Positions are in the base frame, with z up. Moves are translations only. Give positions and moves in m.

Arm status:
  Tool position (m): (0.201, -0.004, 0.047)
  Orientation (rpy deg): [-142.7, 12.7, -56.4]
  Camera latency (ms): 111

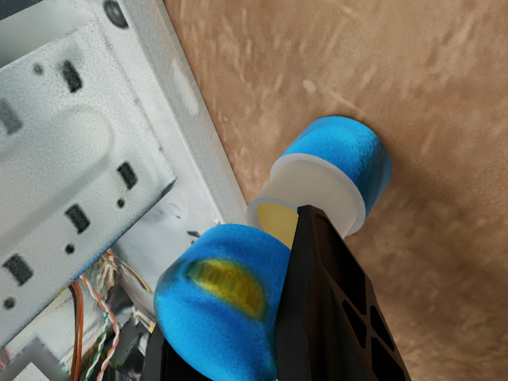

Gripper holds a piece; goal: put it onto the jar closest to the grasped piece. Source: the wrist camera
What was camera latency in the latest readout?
111 ms

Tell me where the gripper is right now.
(0.201, -0.004, 0.047)

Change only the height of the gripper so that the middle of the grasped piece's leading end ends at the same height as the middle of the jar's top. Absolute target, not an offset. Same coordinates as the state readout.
(0.201, -0.004, 0.027)
